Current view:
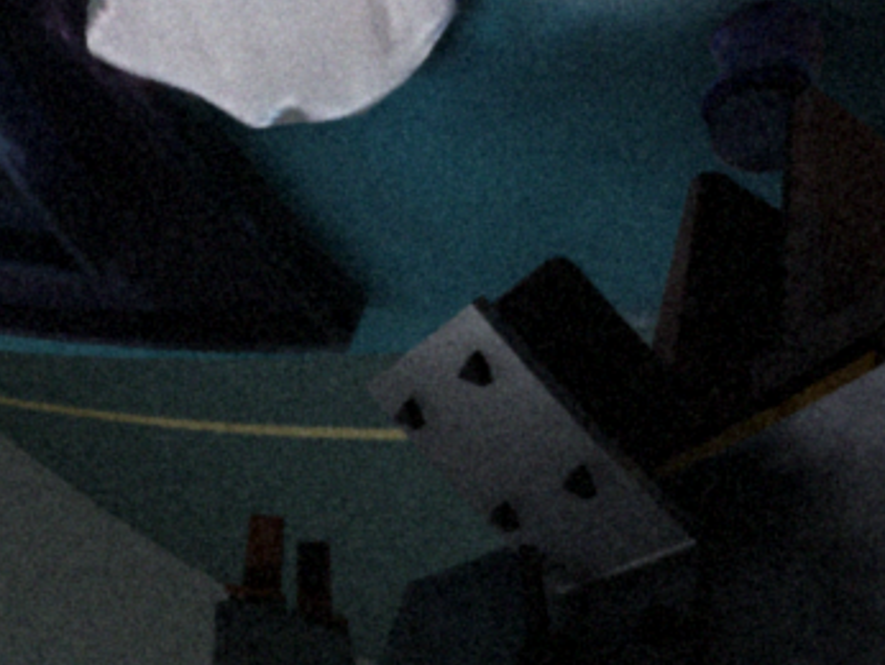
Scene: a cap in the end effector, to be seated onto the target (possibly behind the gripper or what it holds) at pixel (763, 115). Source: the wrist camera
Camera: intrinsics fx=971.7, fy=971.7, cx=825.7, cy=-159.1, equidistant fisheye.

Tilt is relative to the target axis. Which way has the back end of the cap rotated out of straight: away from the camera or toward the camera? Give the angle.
Toward the camera, 6°
